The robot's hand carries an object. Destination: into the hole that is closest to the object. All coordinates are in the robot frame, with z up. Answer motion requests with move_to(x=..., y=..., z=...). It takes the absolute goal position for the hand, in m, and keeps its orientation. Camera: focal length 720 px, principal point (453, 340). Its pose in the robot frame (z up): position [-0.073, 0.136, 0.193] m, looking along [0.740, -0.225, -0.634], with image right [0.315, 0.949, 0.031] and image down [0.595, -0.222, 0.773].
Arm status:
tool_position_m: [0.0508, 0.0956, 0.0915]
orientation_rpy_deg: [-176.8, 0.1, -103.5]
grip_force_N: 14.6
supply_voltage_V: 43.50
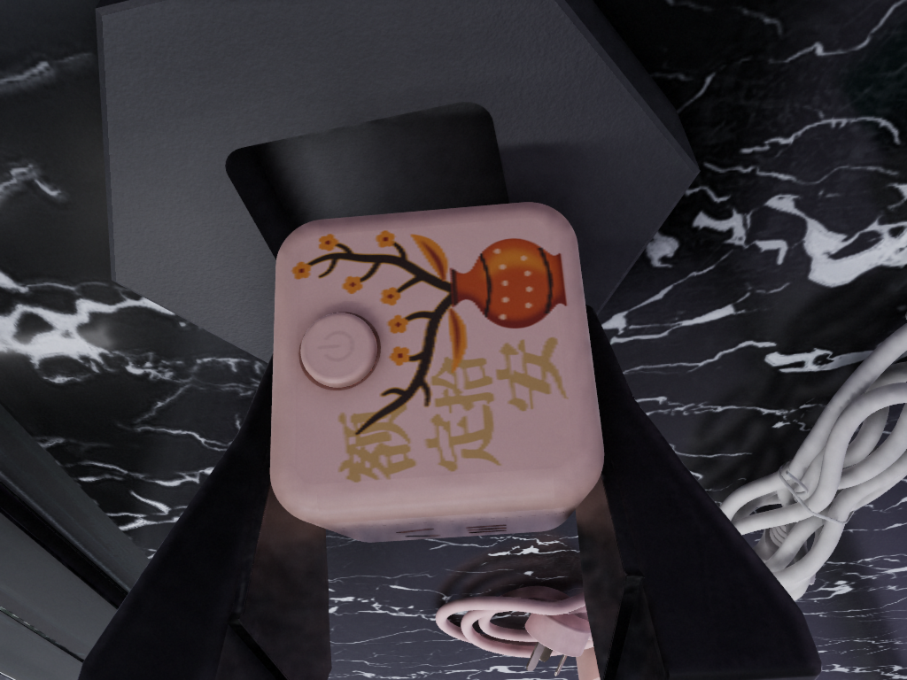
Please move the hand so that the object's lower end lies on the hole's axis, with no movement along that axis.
move_to(x=0.0474, y=0.0853, z=0.0915)
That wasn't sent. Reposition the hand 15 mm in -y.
move_to(x=0.0508, y=0.0806, z=0.0915)
